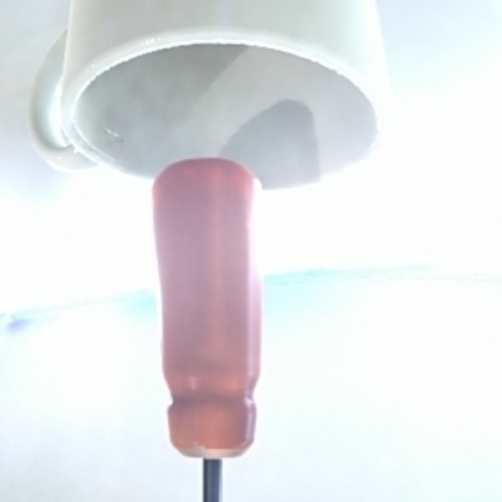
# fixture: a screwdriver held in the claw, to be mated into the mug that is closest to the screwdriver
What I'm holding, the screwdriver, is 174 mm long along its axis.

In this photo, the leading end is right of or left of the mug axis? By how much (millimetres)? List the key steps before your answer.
Leading end at [204, 175], mug at [226, 132]
Gap along the axis ≈ 4.8 mm
Pushed straight in, it lands at [204, 162]
Its miss has a component of 21.4 px left
Scale that way ≈ 3.44 px/mm
Offset = 21.4 / 3.44 = 6.2 mm
=> left, 6.2 mm
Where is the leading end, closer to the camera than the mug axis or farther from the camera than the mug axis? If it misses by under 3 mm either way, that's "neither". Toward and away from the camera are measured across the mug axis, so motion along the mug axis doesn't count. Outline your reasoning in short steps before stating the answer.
Leading end at [204, 175], mug at [226, 132]
Gap along the axis ≈ 4.8 mm
Pushed straight in, it lands at [204, 162]
Its miss has a component of 30.5 px farther from the camera
Scale that way ≈ 1.51 px/mm
Offset = 30.5 / 1.51 = 20.2 mm
=> farther
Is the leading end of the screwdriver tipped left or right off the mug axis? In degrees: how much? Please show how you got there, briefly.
Leading end at [204, 175]
50 mm back along its center line: [211, 332]
If it were straight, that would be at [200, 331]
The difference has a component of 11.2 px right
At about 3.42 px/mm, that's 11.2 / 3.42 = 3.3 mm
Its rear end leans asin(3.3 / 50) = 4° that way, so its leading end points left
=> left, 4°
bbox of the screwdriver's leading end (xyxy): [154, 155, 254, 193]
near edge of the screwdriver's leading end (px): [203, 154]
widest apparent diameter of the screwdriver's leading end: 100 px
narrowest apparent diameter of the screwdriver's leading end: 38 px
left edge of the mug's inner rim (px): [76, 133]
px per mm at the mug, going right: 3.6
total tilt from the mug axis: 4°
